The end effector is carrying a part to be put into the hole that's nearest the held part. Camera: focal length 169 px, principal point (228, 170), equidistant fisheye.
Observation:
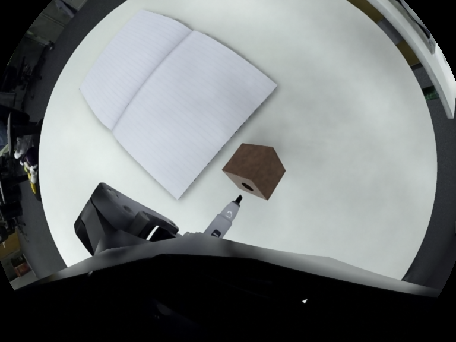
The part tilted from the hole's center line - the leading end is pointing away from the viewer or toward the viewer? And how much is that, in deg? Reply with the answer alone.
5 deg away
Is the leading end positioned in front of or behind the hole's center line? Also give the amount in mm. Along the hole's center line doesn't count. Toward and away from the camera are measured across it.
Unclear from this view: probably between 13.0 mm in front and 4.0 mm behind. I'd look again from closer, or from another side.
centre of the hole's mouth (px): (247, 186)
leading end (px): (241, 195)
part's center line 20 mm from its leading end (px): (229, 213)
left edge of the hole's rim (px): (241, 182)
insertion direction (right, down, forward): [0.58, -0.78, 0.25]
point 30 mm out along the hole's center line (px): (229, 212)
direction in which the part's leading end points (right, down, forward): [0.58, -0.74, 0.34]
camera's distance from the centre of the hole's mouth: 16.5 cm
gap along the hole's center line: 11.1 mm
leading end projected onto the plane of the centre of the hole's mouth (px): (248, 186)
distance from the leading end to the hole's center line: 3.0 mm
